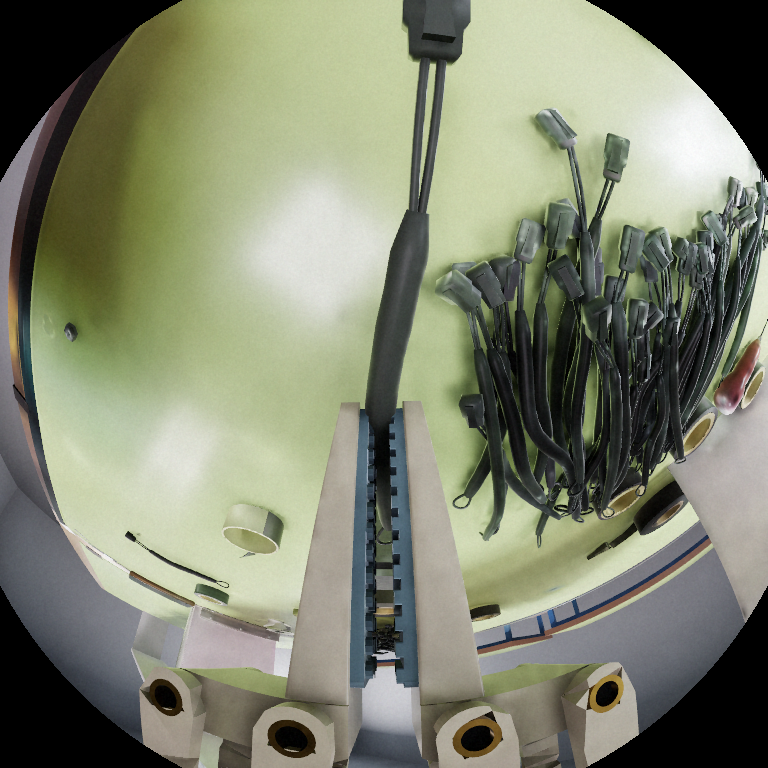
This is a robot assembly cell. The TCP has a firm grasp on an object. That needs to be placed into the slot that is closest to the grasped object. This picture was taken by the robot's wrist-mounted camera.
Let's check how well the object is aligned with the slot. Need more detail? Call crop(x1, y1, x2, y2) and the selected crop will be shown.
crop(330, 510, 430, 610)
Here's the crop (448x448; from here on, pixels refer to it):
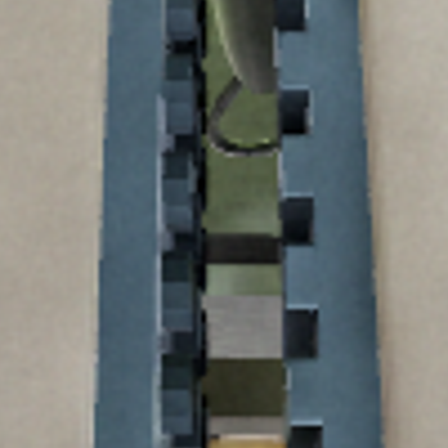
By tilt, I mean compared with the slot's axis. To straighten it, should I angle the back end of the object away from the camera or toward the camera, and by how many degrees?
Away from the camera, 6 degrees
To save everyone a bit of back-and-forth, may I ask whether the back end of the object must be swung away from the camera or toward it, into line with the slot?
Away
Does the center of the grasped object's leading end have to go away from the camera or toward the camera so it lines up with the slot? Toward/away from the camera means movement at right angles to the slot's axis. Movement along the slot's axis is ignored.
Toward
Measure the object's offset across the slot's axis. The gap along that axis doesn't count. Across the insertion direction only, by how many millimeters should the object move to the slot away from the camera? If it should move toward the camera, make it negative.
-6.1 mm
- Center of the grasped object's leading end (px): (248, 152)
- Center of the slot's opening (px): (239, 249)
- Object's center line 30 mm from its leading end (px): (258, 36)
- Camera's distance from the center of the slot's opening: 15.1 cm
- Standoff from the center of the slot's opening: 12.8 mm
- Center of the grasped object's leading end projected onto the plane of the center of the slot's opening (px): (243, 200)
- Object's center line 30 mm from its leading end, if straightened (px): (263, 2)
